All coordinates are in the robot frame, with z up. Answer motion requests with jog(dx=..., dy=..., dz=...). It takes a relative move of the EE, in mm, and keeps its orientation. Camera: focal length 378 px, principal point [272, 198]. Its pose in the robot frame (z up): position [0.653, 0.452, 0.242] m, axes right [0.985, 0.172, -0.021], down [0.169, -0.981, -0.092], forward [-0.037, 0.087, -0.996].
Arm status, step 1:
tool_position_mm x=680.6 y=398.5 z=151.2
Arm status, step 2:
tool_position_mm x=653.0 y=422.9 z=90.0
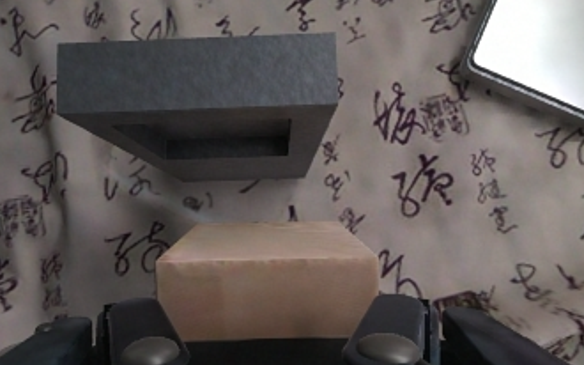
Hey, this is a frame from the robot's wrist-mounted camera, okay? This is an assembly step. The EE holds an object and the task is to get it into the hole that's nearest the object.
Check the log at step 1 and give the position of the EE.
x=680.6 y=398.5 z=151.2

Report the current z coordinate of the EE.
90.0 mm
